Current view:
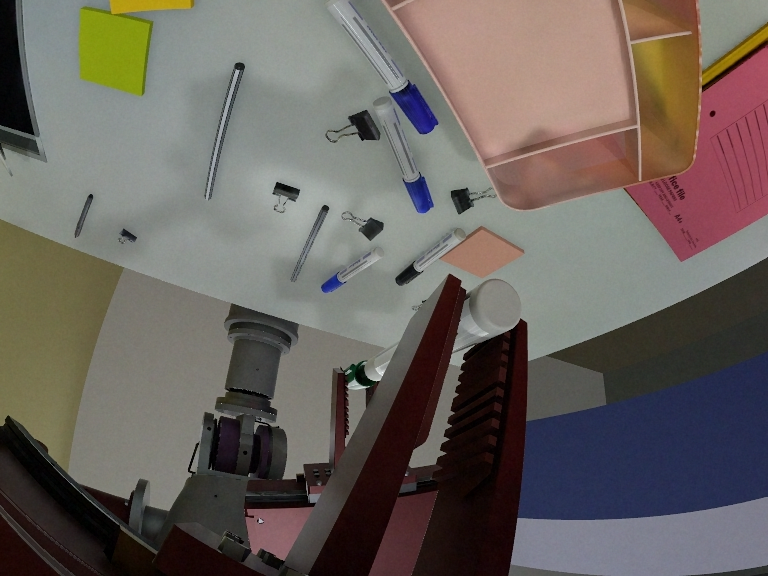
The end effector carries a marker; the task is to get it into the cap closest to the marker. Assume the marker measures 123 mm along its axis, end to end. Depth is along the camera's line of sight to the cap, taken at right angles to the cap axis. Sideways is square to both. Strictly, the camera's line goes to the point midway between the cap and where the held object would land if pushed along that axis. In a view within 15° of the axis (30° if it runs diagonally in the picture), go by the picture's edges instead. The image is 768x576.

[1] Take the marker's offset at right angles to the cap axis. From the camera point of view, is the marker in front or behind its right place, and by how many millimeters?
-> Behind, 2 mm

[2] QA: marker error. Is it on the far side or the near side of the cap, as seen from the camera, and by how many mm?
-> Far side, 2 mm

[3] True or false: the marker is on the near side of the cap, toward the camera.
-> False
